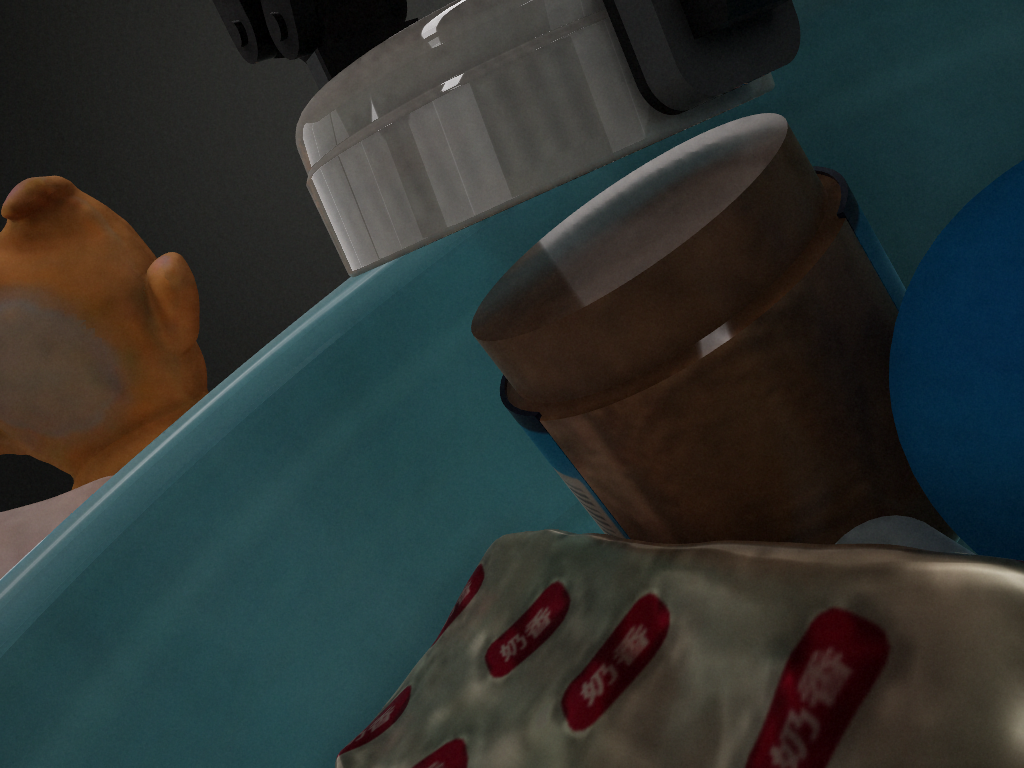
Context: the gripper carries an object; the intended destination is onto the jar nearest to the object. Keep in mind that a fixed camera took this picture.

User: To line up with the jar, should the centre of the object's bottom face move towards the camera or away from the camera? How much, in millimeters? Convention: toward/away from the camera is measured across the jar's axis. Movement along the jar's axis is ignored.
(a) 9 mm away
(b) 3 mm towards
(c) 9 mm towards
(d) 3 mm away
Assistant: a
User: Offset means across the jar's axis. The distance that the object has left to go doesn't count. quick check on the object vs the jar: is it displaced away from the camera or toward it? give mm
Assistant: toward the camera, 9 mm
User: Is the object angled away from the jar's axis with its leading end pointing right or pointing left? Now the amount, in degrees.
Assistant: Left, 12°
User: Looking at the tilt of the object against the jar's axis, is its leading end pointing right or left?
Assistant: Left
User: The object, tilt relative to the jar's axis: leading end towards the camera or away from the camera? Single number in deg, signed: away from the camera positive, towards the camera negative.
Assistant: -10
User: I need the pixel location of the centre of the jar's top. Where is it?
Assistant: (617, 224)
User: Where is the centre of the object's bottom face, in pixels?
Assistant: (555, 187)
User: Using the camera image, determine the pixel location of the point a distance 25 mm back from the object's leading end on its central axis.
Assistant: (491, 32)
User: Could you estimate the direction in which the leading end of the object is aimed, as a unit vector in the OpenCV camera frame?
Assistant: [0.40, 0.90, 0.19]
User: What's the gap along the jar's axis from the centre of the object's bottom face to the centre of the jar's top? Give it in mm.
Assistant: 13 mm
